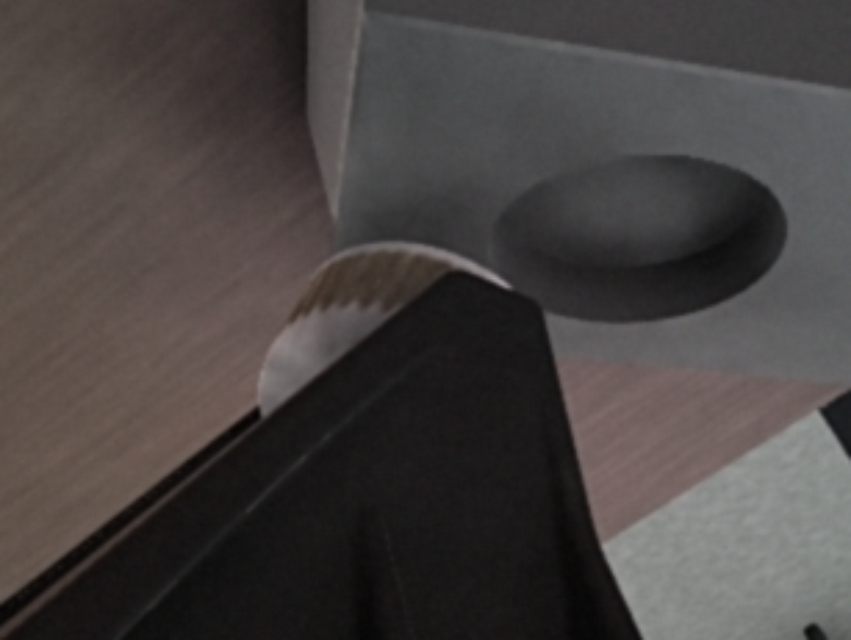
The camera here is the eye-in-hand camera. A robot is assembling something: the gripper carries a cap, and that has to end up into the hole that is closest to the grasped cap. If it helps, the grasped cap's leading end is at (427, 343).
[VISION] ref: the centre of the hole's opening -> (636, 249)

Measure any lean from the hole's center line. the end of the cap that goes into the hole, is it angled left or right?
right
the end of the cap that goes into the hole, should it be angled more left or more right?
left
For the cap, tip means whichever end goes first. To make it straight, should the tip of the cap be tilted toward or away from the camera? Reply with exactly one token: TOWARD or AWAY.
TOWARD
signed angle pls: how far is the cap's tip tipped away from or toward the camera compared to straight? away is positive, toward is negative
+17°
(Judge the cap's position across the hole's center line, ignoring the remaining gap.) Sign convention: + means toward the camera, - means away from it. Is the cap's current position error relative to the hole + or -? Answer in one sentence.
The error is -.
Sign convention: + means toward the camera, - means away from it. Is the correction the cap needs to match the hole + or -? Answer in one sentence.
The correction is +.
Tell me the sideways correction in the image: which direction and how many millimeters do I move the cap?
Right, 25.1 mm
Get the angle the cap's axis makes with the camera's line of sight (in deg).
48
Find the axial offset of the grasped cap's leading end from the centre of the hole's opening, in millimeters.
11.7
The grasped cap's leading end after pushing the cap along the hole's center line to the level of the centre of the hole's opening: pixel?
(430, 259)
